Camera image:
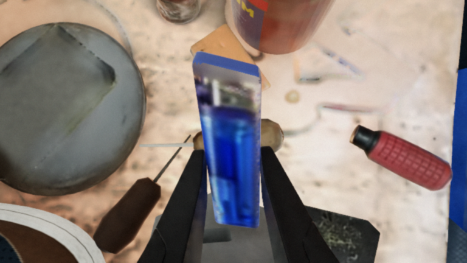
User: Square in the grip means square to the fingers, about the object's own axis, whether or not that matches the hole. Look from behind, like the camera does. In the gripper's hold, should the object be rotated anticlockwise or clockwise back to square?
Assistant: It should be rotated anticlockwise by 12 degrees.

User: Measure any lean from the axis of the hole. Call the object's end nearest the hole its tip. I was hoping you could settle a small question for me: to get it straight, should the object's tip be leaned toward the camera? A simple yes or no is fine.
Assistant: Yes

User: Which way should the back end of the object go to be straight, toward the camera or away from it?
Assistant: Away from the camera, by 12°.

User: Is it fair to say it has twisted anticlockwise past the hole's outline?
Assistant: No

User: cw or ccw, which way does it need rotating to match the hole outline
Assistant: ccw

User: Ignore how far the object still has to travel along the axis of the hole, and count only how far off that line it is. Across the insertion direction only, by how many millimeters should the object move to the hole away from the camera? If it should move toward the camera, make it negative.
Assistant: +7 mm

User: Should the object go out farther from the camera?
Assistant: Yes

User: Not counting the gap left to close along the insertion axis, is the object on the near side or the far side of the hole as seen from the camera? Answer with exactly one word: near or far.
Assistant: near

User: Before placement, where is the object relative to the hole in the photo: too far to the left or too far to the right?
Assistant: It's too far to the right.

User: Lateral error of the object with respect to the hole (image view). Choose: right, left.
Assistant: Right

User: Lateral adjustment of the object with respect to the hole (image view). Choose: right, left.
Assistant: Left
